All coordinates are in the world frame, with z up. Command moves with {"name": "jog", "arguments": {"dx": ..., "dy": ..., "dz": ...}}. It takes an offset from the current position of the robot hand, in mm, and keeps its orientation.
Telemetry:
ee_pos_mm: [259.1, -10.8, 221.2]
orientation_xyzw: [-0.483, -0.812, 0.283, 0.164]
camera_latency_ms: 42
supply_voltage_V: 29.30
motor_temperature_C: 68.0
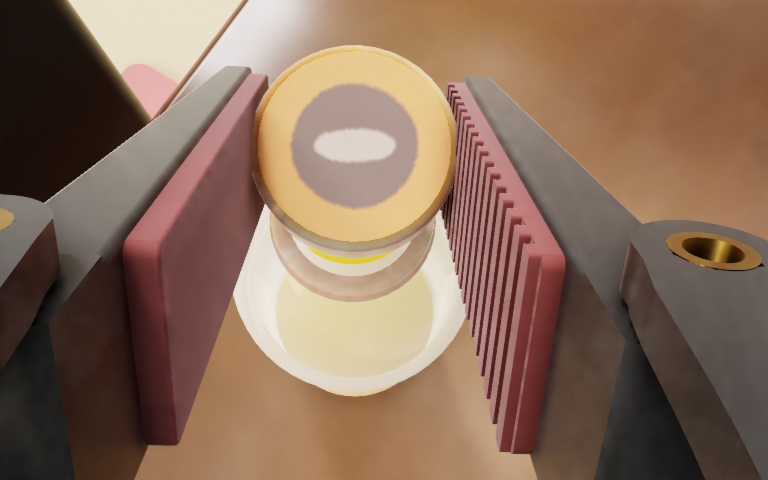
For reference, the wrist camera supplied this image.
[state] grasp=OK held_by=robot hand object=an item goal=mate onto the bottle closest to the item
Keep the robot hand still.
{"name": "jog", "arguments": {"dx": 0.0, "dy": 0.0, "dz": 0.0}}

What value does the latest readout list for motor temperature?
68.0 C
